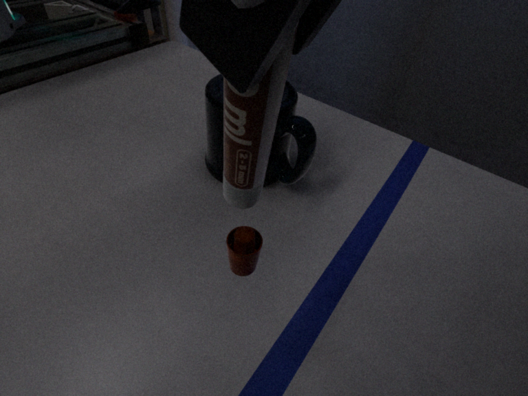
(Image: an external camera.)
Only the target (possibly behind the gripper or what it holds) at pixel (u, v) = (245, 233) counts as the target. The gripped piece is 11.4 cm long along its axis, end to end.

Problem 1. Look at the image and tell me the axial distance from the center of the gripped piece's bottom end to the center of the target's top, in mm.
19 mm

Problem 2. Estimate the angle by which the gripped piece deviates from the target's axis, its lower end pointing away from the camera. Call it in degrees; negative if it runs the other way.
+14

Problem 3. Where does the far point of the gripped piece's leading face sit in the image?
(243, 176)

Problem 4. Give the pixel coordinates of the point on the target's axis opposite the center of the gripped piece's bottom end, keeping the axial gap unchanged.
(246, 208)

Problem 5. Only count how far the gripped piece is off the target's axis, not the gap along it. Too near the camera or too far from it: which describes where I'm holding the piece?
Too far from it.

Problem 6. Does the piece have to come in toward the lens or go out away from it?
in

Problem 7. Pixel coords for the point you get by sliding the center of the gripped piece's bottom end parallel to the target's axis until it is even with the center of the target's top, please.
(241, 218)

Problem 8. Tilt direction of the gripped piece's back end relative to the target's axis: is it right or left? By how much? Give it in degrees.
right, 2 degrees

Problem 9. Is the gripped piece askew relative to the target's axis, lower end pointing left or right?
left

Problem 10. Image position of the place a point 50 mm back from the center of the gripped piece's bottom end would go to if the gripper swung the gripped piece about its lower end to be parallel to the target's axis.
(247, 90)

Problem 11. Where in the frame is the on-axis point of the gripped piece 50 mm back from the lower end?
(251, 113)

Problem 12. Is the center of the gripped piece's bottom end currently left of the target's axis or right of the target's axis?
left

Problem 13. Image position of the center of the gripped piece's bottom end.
(242, 192)
